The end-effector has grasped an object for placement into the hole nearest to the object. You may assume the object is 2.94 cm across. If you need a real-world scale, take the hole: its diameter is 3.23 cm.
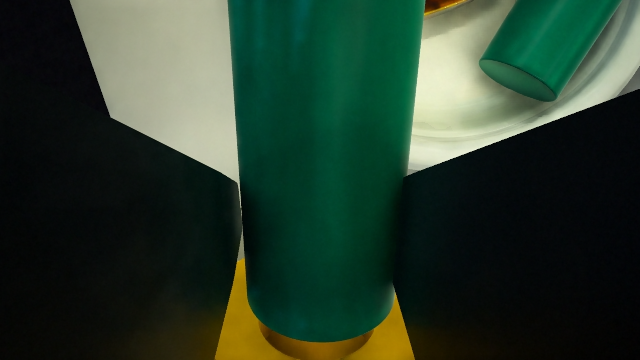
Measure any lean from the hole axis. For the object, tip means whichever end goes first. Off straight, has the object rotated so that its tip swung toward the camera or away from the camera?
Toward the camera
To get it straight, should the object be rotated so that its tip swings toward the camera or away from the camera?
Away from the camera
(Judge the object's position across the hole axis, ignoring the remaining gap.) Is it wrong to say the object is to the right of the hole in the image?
No
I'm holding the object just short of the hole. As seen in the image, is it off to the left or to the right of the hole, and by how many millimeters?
To the right, 0.8 mm
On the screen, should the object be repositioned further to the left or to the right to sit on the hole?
It should be repositioned further to the left.
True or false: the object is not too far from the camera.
True
